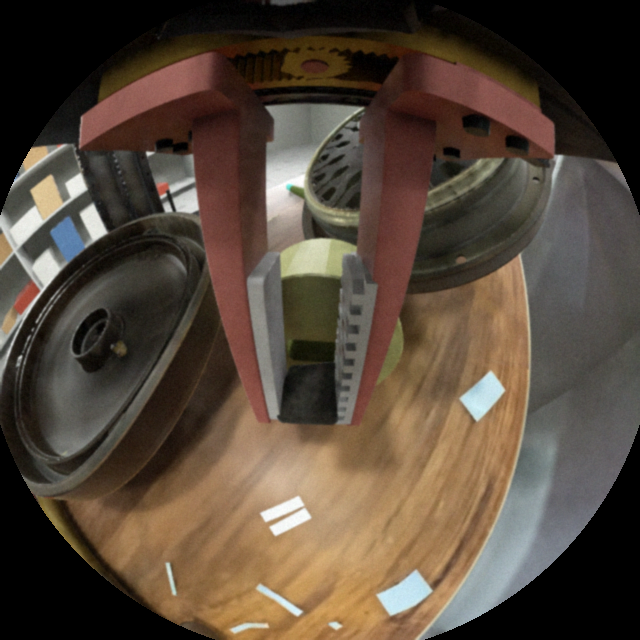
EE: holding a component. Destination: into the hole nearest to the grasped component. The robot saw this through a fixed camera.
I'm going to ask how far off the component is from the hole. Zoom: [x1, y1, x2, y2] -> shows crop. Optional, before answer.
[230, 320, 380, 470]
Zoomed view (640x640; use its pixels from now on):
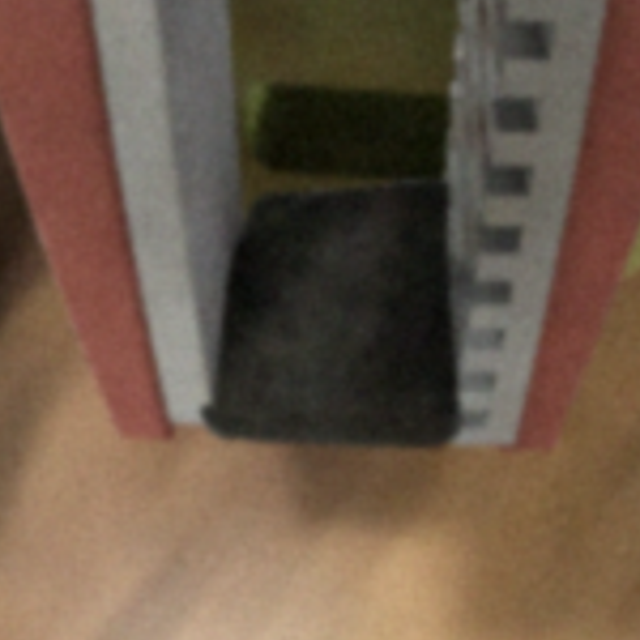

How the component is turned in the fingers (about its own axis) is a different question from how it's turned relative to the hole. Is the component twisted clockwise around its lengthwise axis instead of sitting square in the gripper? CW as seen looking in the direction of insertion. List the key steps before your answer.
Across its leading end, its midline runs from x=255, y=199 to x=458, y=194
Square in the fingers, that would run from x=253, y=188 to x=458, y=206
So it's rolled about 9° counterclockwise
Answer: No

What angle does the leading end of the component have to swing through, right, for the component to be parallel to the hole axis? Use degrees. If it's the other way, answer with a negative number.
0

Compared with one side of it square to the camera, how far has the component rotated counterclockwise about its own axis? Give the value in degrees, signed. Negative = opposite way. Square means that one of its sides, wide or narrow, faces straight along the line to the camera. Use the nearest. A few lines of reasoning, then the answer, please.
Across its leading end, its midline runs from x=255, y=199 to x=458, y=194
Square to the camera, that would run from x=253, y=181 to x=457, y=213
So it's rolled about 14° counterclockwise
Answer: 14

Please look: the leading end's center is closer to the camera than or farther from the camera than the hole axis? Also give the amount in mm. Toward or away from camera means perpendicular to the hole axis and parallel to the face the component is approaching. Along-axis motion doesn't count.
Closer, 1.6 mm

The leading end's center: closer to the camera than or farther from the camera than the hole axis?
Closer

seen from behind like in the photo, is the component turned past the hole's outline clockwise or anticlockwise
anticlockwise

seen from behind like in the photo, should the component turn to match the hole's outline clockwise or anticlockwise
clockwise

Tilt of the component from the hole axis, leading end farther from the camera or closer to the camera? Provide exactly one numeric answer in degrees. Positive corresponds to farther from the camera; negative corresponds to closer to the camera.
6

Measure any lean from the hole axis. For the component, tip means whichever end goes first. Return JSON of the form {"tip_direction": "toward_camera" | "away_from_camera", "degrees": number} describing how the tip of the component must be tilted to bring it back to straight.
{"tip_direction": "toward_camera", "degrees": 6}

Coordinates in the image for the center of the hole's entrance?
x=372, y=137

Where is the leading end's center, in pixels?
x=355, y=198

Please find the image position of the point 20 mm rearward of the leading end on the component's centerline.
x=321, y=416

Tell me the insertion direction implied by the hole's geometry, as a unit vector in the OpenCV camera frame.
[0.10, -0.61, 0.79]

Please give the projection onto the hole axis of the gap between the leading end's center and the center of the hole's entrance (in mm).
8.2 mm

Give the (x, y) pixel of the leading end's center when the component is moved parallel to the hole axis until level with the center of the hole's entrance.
x=367, y=122
